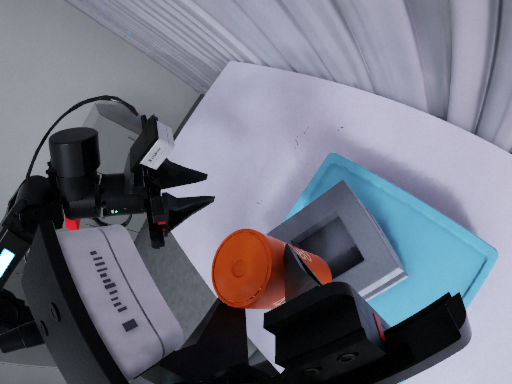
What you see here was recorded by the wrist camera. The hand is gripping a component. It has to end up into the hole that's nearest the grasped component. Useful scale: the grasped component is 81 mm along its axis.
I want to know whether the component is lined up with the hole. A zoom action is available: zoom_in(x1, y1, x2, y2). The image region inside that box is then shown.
zoom_in(200, 150, 420, 370)
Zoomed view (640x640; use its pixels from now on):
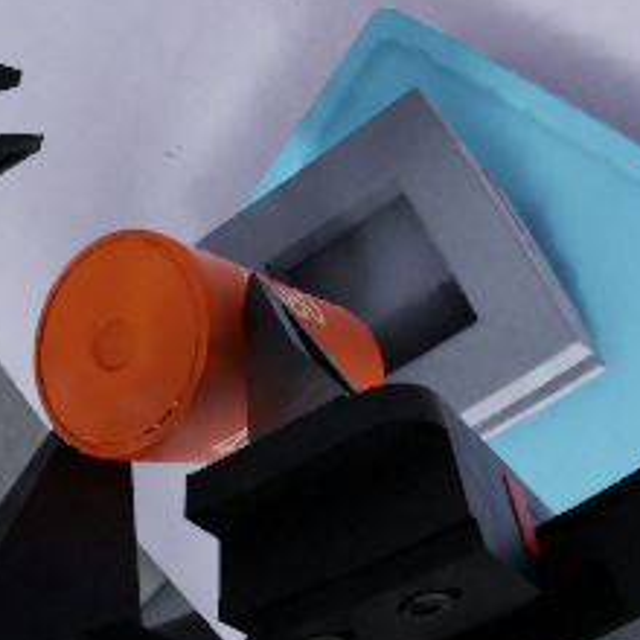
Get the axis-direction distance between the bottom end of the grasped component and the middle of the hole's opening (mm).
10.9
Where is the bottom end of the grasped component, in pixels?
(307, 383)
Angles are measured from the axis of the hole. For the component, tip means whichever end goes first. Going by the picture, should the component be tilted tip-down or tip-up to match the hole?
tip-up
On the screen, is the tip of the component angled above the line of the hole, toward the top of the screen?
No
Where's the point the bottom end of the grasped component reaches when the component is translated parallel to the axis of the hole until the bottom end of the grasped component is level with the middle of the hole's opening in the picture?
(323, 384)
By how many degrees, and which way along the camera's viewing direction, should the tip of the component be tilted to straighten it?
4° away from the camera
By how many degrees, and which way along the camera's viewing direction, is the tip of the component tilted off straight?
4° toward the camera
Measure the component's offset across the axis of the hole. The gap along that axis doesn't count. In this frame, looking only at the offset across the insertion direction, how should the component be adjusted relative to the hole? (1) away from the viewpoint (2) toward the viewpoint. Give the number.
2
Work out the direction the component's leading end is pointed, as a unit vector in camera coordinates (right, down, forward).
[0.62, 0.37, 0.69]
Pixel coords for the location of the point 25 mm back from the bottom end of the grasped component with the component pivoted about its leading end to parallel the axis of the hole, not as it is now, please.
(266, 382)
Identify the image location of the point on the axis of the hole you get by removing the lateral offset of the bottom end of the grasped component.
(350, 286)
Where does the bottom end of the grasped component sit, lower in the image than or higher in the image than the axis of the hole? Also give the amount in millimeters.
28.7 mm lower
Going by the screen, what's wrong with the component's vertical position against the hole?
It's low
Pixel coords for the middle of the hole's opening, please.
(364, 291)
